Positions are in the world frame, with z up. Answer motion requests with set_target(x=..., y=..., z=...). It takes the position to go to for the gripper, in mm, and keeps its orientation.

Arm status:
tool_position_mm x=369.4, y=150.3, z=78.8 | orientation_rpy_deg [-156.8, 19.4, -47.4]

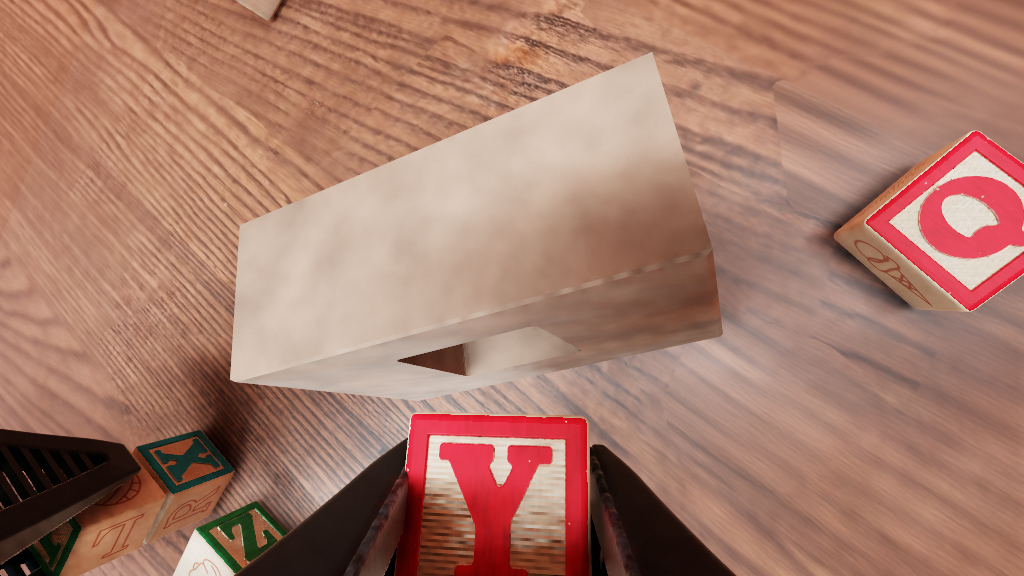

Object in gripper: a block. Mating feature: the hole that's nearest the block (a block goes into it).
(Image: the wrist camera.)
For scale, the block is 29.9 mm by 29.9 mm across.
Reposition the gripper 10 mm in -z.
set_target(x=369.4, y=150.3, z=68.8)
